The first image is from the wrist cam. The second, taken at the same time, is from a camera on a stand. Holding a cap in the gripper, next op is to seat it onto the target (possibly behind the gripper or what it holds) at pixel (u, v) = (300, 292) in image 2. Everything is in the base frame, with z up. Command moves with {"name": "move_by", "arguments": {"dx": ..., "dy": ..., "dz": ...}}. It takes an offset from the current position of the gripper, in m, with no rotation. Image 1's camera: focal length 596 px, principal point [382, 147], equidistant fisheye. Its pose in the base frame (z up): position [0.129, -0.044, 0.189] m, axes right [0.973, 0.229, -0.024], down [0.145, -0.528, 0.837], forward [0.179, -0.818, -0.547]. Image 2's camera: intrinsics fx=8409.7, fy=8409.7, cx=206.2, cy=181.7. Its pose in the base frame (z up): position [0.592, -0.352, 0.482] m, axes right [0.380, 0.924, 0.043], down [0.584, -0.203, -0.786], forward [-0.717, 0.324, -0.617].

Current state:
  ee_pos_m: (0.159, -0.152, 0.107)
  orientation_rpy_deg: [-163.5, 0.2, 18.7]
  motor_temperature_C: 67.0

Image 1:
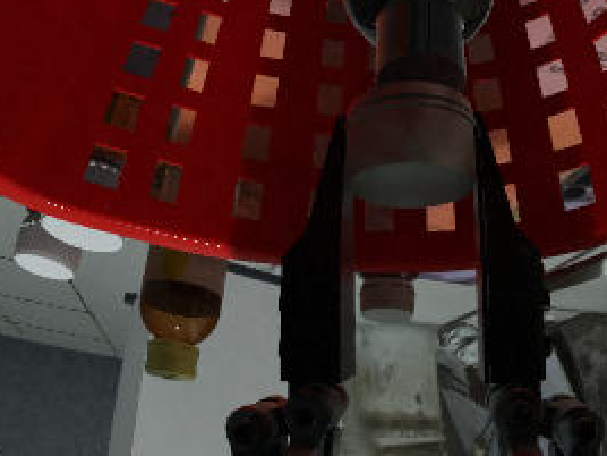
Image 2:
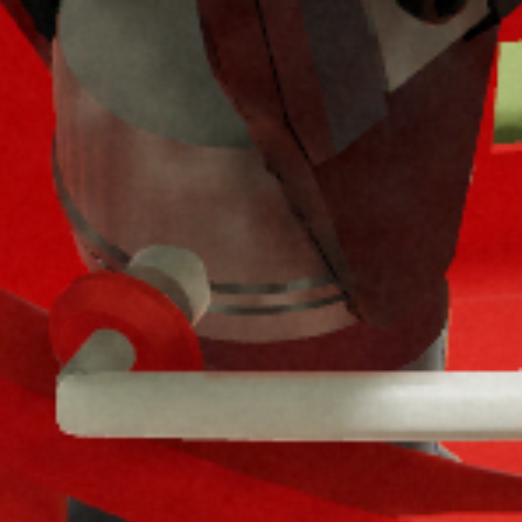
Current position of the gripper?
(0.159, -0.152, 0.107)
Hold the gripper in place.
{"name": "move_by", "arguments": {"dx": 0.000, "dy": 0.000, "dz": 0.000}}
